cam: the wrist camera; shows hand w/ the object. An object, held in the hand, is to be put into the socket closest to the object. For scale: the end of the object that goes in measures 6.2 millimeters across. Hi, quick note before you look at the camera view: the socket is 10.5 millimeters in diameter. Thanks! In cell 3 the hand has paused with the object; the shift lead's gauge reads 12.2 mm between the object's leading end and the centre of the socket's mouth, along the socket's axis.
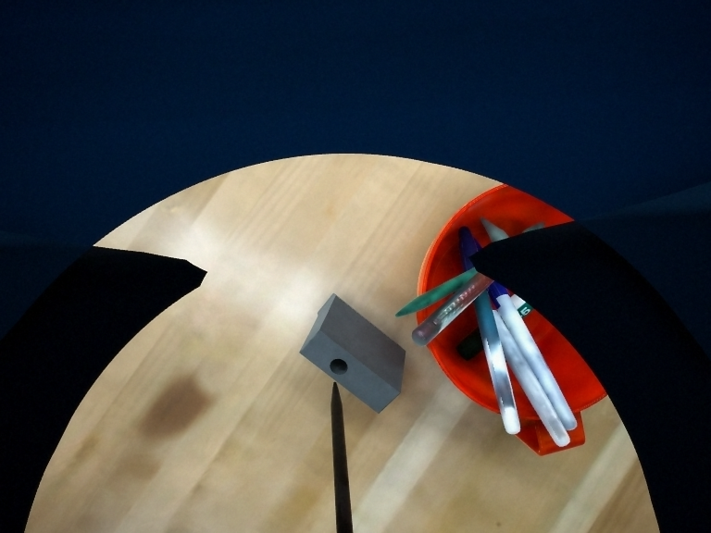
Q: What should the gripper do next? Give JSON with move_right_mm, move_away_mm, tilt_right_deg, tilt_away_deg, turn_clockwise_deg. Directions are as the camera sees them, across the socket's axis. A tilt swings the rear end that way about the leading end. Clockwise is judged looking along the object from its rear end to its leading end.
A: {"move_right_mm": -0.9, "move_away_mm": -2.7, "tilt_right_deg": -13, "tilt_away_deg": 4, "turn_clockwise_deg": 0}
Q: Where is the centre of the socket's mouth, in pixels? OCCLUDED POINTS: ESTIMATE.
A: (338, 366)
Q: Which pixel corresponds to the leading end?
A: (334, 382)
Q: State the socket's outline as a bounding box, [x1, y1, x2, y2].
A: [329, 358, 347, 374]
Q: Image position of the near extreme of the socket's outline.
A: (341, 359)
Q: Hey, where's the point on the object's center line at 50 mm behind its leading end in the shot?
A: (338, 443)
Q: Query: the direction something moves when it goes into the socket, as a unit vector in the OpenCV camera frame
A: [0.16, -0.35, 0.92]
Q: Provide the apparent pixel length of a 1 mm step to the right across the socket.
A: 1.7
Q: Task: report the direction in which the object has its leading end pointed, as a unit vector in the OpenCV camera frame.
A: [-0.08, -0.35, 0.93]
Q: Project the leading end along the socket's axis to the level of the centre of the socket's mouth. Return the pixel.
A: (339, 371)
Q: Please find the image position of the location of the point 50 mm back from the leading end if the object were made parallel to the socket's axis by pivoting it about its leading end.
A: (314, 443)
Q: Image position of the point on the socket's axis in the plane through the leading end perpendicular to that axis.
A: (334, 378)
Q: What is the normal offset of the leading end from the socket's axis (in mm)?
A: 2.8 mm
